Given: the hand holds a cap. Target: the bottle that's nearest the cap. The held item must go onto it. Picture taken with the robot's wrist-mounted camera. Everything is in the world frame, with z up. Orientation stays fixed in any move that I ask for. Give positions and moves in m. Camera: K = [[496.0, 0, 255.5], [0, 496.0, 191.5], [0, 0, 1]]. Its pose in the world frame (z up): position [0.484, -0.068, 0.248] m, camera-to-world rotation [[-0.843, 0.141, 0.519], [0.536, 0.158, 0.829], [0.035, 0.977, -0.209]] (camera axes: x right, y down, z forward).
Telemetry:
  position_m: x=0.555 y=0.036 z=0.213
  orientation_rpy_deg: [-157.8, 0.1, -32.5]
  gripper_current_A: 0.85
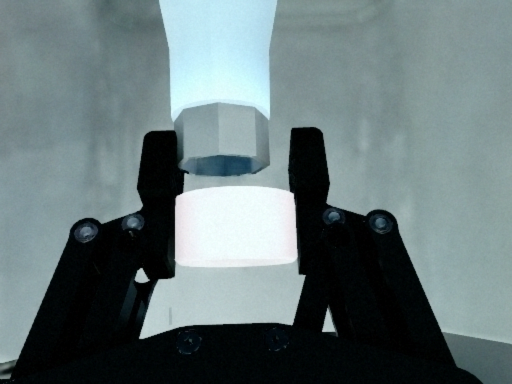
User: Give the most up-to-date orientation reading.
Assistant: [-157.8, 0.1, -32.5]
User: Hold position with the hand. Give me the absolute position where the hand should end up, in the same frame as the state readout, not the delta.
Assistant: x=0.555 y=0.036 z=0.213
